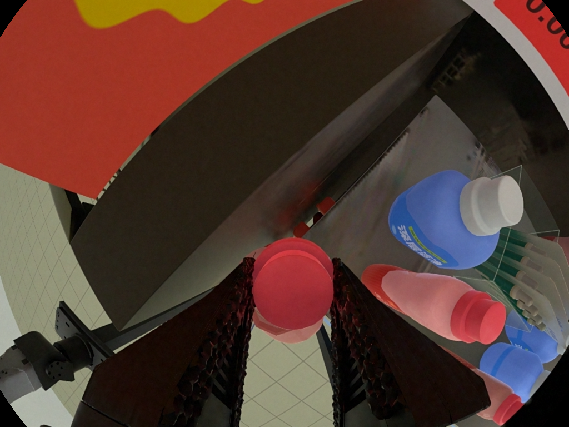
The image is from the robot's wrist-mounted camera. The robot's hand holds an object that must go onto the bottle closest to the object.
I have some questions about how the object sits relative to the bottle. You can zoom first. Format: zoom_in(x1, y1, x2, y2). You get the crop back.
zoom_in(200, 180, 400, 380)
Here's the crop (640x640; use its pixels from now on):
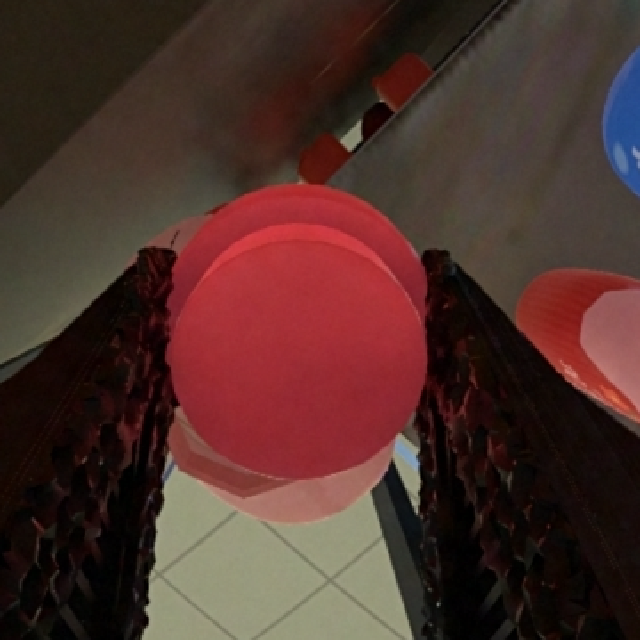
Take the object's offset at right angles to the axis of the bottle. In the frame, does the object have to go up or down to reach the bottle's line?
It has to go down in the frame.
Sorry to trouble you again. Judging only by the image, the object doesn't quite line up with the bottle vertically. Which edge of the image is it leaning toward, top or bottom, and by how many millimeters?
Top, 19 mm
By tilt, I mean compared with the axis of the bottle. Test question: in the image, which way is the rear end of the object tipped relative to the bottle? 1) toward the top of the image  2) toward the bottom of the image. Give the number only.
2
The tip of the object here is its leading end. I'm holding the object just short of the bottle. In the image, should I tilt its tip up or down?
Down
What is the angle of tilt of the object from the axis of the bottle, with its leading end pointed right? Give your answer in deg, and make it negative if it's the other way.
0
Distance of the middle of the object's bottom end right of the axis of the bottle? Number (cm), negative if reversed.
0.8
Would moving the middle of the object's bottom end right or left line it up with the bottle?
left
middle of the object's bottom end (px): (297, 311)
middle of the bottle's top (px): (245, 412)
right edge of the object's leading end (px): (425, 309)
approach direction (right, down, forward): [0.03, 0.14, 0.99]
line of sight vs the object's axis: 13°
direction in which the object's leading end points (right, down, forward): [0.03, 0.05, 1.00]
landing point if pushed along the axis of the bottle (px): (296, 300)
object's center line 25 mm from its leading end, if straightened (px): (300, 342)
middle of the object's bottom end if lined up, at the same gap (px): (240, 436)
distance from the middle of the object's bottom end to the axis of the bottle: 2.1 cm
